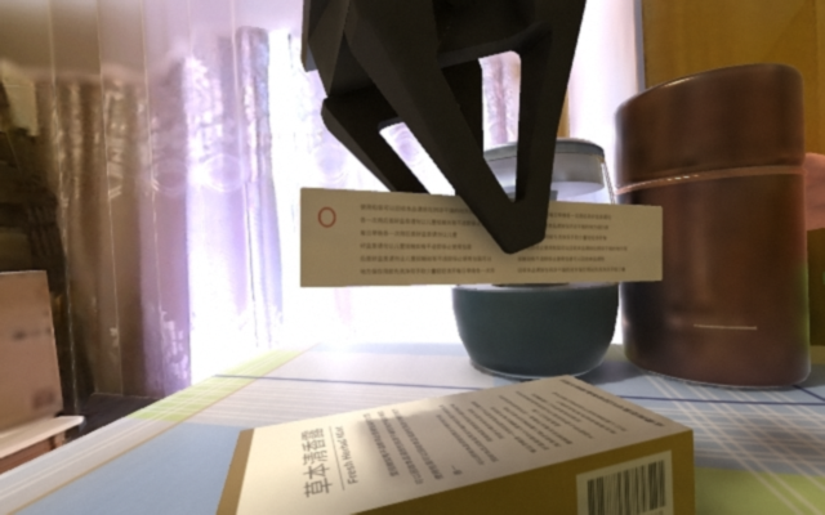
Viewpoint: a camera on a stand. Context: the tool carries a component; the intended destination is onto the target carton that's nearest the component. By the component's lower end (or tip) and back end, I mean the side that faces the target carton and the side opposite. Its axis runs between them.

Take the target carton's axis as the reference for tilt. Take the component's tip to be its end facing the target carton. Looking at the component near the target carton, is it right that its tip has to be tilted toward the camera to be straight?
No
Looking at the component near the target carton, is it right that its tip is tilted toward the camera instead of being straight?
Yes
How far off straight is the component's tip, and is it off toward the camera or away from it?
2°, toward the camera
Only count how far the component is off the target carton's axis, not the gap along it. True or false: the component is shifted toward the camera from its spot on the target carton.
False
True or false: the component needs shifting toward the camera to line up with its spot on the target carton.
True
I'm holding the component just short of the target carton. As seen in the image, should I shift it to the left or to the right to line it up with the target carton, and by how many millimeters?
To the left, 12 mm
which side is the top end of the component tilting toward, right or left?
right
